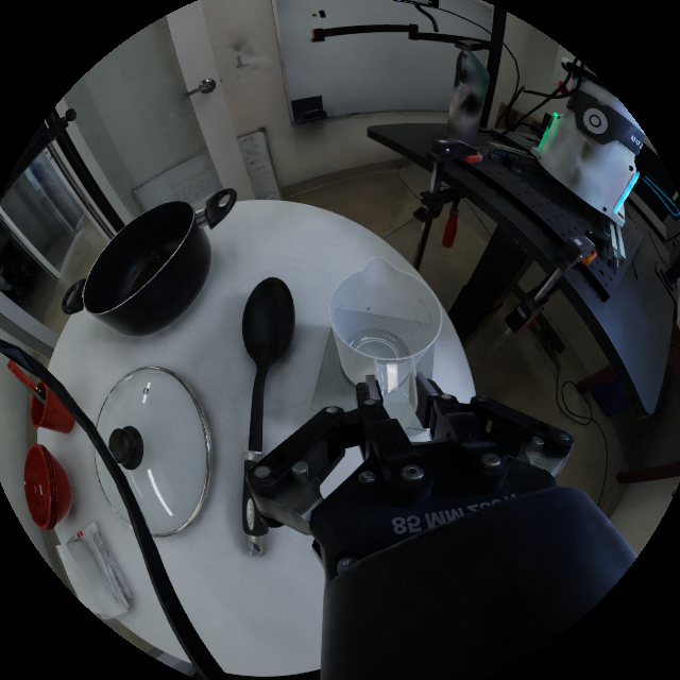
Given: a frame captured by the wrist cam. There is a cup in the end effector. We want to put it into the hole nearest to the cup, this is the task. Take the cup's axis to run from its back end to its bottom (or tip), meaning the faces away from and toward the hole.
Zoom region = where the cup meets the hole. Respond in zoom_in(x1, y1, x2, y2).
zoom_in(260, 250, 440, 430)
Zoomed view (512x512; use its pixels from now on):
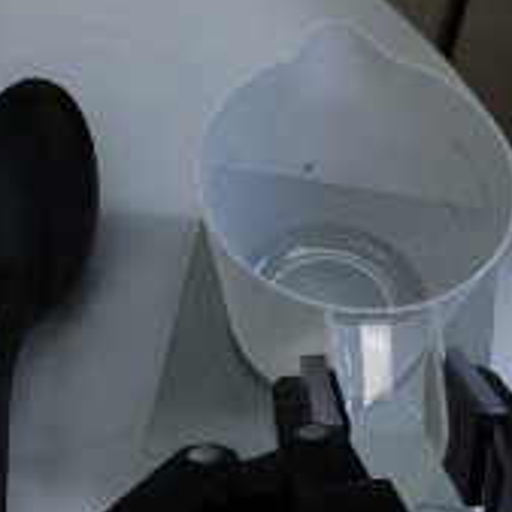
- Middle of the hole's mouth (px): (329, 313)
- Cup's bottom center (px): (328, 314)
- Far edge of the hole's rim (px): (348, 224)
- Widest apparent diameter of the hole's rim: 206 px
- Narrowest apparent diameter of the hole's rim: 189 px
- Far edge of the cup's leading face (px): (344, 240)
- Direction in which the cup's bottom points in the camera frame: [0.03, 0.51, 0.86]
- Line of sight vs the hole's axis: 21.8°
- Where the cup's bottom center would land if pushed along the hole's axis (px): (326, 323)

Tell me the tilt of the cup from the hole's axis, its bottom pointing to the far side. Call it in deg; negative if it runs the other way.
-4.7

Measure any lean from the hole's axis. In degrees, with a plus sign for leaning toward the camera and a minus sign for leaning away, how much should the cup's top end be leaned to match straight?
+4.7°

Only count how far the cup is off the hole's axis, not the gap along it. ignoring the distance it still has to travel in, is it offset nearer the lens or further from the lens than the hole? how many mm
nearer the lens, 3.7 mm

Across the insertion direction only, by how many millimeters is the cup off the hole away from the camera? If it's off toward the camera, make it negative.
-3.7 mm

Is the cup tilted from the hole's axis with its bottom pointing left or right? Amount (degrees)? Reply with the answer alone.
0.0°

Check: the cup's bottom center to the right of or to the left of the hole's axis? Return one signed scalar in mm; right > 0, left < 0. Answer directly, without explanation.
-0.3
